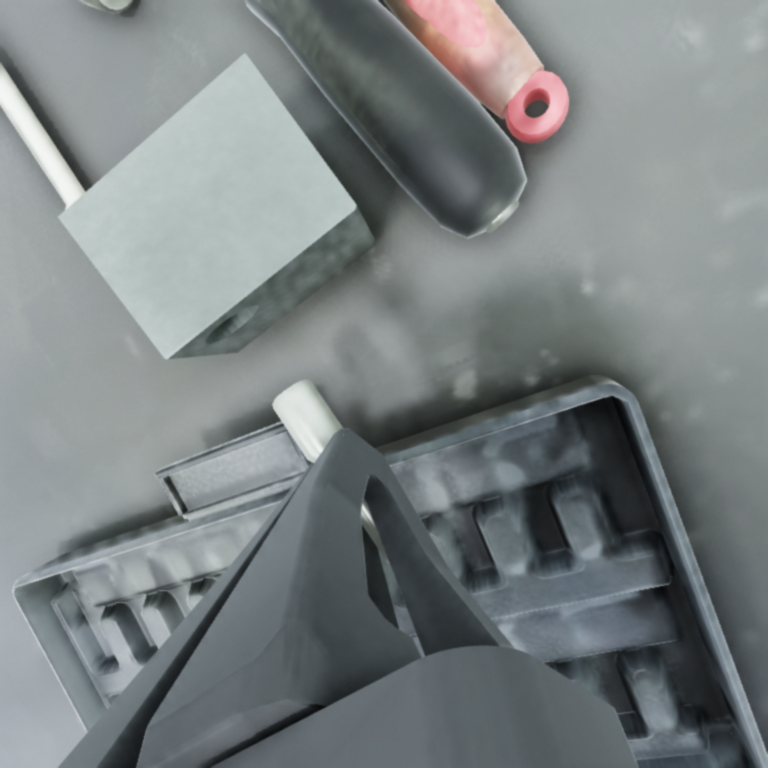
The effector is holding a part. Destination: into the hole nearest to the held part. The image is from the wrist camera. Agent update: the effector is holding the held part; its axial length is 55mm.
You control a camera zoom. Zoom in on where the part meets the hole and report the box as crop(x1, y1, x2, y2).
crop(160, 280, 370, 490)
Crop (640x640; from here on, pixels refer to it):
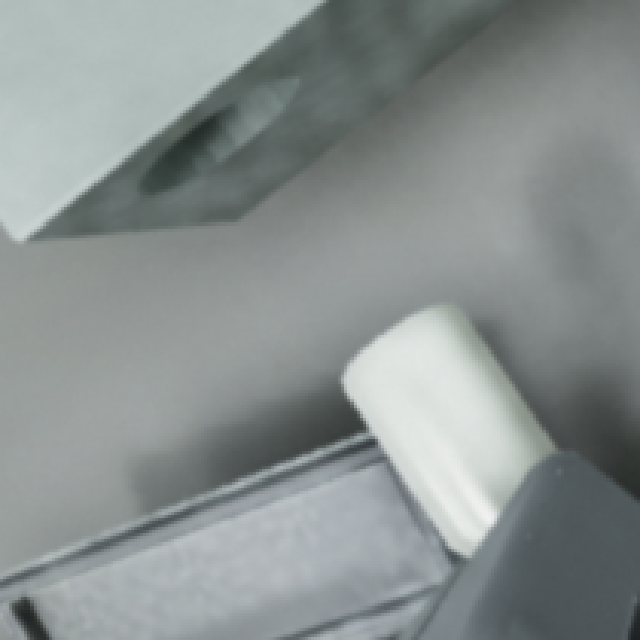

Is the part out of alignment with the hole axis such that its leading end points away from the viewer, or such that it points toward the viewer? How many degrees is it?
8 deg away

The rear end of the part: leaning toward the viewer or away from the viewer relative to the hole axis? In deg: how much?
8 deg toward

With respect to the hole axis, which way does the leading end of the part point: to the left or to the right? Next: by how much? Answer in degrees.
2 deg right
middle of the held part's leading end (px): [394, 338]
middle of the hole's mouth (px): [219, 137]
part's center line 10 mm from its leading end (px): [465, 439]
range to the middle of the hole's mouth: 12.7 cm
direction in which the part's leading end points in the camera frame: [-0.58, -0.80, 0.11]
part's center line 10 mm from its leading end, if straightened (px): [469, 438]
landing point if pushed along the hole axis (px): [235, 125]
